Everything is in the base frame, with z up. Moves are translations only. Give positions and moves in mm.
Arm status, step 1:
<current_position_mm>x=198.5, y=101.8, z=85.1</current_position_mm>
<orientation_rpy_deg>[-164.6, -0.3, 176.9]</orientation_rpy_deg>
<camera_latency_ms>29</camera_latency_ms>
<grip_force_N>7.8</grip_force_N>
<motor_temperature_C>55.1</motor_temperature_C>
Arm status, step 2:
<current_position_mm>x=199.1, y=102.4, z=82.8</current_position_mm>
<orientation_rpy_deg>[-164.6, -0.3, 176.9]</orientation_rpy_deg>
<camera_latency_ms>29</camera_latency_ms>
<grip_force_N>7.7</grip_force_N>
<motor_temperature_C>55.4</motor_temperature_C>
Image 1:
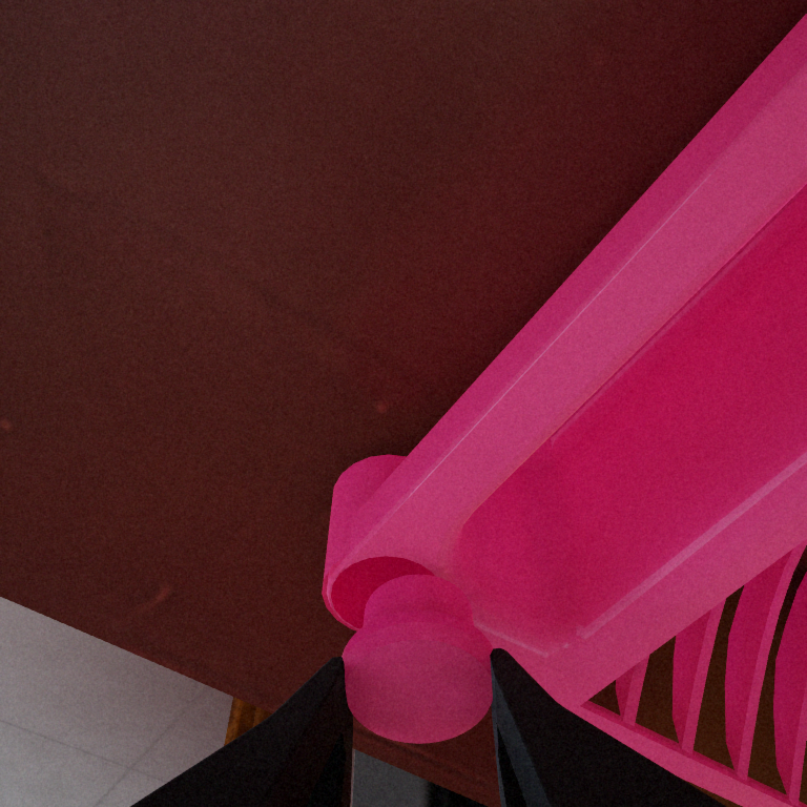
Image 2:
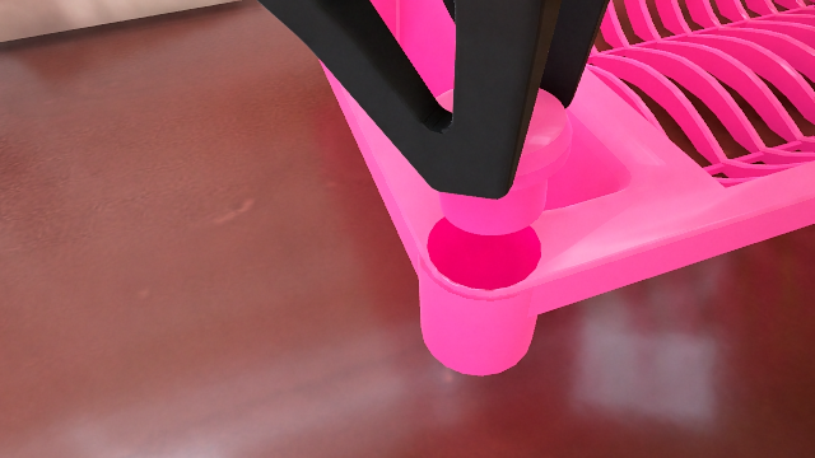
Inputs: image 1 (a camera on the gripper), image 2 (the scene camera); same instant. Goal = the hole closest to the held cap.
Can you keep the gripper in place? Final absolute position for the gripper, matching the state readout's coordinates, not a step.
x=199.1, y=102.4, z=82.8

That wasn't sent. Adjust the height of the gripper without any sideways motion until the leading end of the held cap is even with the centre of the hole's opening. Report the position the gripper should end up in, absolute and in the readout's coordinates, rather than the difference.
x=199.1, y=102.4, z=75.6

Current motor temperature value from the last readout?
55.4 C
